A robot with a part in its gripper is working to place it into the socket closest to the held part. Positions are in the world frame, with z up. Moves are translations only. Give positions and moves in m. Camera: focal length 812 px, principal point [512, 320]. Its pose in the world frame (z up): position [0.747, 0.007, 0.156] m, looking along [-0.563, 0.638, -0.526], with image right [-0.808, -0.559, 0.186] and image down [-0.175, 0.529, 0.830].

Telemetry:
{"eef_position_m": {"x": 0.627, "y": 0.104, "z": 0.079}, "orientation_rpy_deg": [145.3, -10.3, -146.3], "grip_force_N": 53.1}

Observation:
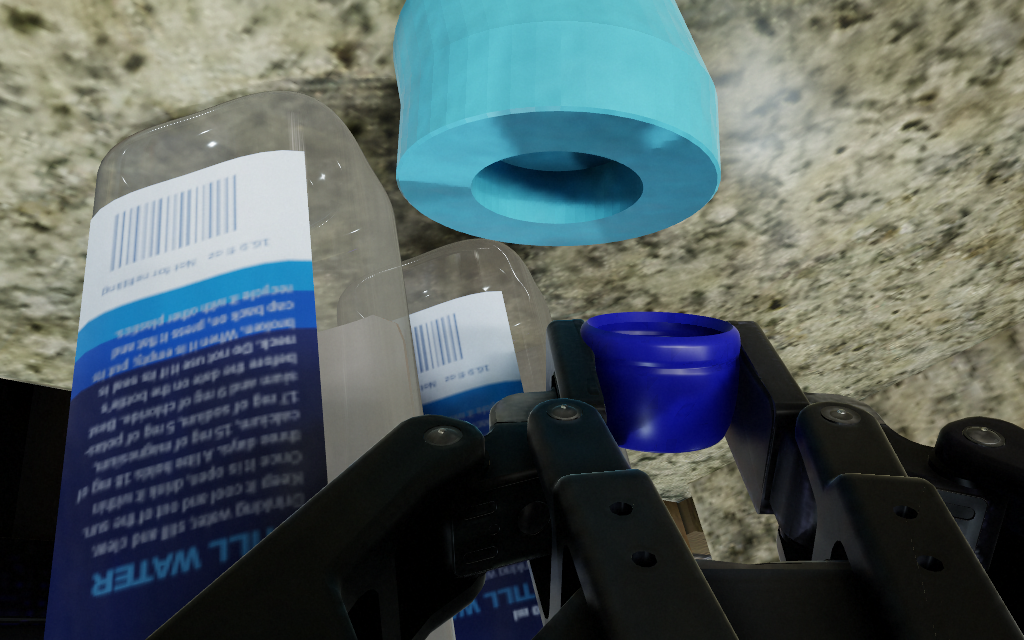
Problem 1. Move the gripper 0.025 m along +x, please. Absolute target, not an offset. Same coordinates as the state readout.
{"x": 0.652, "y": 0.104, "z": 0.079}
